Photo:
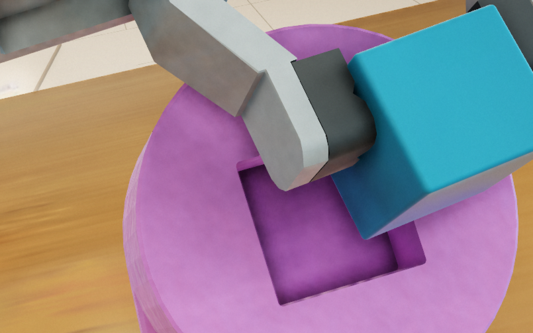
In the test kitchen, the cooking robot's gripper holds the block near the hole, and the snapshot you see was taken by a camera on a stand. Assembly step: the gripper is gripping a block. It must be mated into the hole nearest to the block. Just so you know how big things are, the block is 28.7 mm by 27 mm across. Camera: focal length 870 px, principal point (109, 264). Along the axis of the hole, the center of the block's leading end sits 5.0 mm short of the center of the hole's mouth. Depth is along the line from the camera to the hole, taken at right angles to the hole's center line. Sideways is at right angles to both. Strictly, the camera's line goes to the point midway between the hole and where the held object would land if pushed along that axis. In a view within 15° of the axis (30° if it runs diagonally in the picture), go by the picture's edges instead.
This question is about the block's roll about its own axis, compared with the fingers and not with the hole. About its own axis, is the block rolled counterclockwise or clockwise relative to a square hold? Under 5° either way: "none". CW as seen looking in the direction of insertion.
none
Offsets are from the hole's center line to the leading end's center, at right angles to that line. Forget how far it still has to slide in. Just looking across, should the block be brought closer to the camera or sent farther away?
closer
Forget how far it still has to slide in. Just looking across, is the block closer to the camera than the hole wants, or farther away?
farther away
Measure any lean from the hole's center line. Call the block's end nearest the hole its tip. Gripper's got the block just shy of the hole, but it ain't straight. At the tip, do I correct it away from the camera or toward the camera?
Away
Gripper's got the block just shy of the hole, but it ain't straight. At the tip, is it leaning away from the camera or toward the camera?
Toward
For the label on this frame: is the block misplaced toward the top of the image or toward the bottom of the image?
Top
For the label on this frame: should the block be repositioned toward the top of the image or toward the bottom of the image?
Bottom
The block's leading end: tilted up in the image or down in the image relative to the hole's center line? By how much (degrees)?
7.7° down
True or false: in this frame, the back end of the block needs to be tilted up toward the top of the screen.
False
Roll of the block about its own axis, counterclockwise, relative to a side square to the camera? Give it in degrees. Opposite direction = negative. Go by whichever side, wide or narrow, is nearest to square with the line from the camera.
-18.9
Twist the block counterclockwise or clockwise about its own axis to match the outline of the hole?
clockwise
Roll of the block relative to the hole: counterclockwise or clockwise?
counterclockwise
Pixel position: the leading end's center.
(393, 156)
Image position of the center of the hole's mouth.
(331, 213)
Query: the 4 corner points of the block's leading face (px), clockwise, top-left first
(302, 122), (423, 76), (485, 191), (362, 242)
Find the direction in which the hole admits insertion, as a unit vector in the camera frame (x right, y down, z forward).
[-0.08, 0.10, 0.99]
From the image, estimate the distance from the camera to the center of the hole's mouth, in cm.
18.4 cm
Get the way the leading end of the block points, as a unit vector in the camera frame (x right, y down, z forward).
[-0.09, 0.25, 0.96]
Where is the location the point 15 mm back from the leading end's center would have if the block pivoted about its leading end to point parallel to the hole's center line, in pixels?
(427, 138)
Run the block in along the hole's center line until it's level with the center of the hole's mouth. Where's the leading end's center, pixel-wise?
(383, 162)
